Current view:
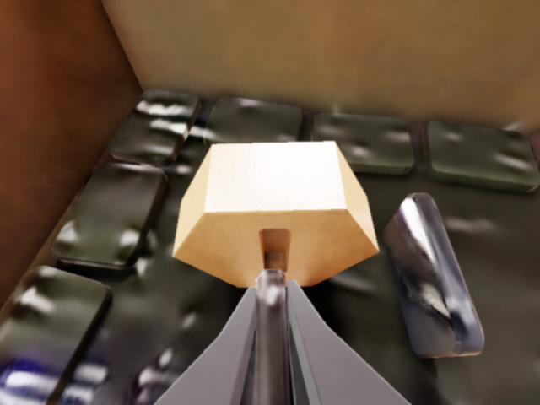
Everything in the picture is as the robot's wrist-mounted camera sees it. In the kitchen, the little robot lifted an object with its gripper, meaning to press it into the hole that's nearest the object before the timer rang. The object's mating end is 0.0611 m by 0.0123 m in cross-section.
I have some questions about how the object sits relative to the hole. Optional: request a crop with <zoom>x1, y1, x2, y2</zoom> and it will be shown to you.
<zoom>140, 135, 410, 405</zoom>
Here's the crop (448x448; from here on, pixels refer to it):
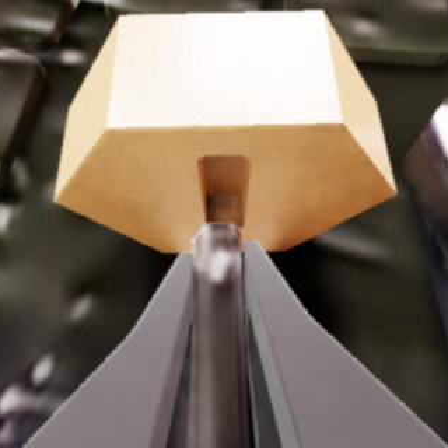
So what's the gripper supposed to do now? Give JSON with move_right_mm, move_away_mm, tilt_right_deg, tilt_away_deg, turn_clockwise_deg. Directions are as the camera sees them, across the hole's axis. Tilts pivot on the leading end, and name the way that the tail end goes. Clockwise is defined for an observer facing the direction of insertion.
{"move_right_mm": 2.1, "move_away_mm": 2.8, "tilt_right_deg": 0, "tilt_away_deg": -7, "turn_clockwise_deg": 0}
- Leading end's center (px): (218, 236)
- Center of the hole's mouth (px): (224, 199)
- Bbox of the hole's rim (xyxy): [196, 155, 252, 229]
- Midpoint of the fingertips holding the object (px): (219, 265)
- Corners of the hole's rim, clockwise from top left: (196, 156), (252, 155), (244, 228), (205, 229)
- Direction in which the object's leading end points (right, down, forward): [-0.02, -0.91, 0.41]
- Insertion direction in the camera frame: [-0.02, -0.86, 0.51]
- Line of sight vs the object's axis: 81°
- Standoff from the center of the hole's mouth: 12.4 mm
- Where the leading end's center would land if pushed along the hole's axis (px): (217, 196)
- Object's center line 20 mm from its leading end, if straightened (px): (220, 311)
